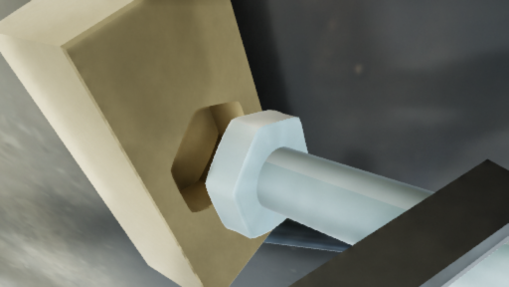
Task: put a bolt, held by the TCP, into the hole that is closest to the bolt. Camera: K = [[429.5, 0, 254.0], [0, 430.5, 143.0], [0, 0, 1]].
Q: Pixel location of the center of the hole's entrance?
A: [215, 156]
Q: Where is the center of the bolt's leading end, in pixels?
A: [243, 165]
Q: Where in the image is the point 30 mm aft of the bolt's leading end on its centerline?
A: [334, 198]
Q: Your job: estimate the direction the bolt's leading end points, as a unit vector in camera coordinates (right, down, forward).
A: [-0.76, -0.24, 0.60]
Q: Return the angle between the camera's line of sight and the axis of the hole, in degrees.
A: 50°
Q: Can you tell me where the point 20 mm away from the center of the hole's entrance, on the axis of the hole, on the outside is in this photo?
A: [260, 171]
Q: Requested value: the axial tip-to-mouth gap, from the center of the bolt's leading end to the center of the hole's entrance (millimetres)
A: 24.2 mm
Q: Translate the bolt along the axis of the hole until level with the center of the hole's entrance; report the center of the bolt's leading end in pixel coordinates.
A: [186, 145]
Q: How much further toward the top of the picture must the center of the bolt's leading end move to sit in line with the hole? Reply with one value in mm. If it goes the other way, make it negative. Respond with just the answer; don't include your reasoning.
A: -0.1
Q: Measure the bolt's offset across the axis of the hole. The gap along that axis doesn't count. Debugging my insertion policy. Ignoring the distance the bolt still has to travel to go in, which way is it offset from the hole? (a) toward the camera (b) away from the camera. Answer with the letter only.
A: a
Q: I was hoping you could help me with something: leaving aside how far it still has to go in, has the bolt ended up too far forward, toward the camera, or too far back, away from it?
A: forward
